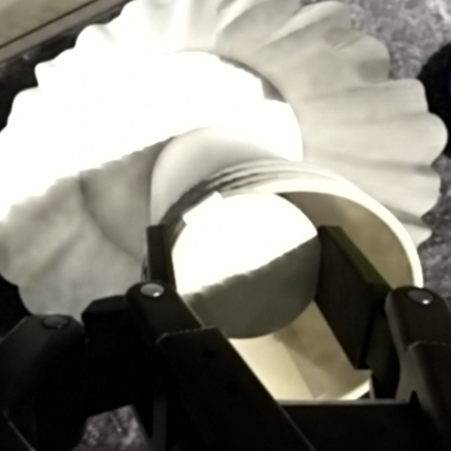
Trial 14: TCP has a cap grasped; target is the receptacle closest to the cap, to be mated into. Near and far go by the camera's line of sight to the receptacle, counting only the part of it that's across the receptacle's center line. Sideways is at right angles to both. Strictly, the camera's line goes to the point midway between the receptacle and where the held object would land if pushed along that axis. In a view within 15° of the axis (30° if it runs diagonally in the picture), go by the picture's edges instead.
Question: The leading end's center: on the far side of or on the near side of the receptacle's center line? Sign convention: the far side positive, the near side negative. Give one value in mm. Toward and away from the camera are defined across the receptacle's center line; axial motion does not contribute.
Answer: -25.0

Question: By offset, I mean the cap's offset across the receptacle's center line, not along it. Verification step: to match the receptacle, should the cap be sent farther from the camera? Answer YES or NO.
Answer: YES

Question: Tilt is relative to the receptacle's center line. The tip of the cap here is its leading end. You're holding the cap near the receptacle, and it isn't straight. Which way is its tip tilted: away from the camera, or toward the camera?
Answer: away

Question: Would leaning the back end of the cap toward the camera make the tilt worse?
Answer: Yes

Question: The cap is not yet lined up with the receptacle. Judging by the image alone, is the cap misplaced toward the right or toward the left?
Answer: Toward the left

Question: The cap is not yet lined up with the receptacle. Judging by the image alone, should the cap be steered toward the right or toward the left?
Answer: Toward the right

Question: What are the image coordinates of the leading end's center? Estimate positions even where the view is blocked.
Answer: (240, 260)

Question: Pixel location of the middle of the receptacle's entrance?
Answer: (286, 313)

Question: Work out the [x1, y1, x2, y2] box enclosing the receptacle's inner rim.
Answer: [156, 191, 412, 418]

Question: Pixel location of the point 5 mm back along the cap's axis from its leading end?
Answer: (244, 267)

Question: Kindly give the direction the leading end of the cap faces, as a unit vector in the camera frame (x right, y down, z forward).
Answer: [-0.02, -0.32, 0.95]

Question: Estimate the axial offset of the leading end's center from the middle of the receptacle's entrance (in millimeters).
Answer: 3.2

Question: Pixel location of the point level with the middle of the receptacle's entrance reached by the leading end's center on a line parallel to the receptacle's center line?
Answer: (238, 256)
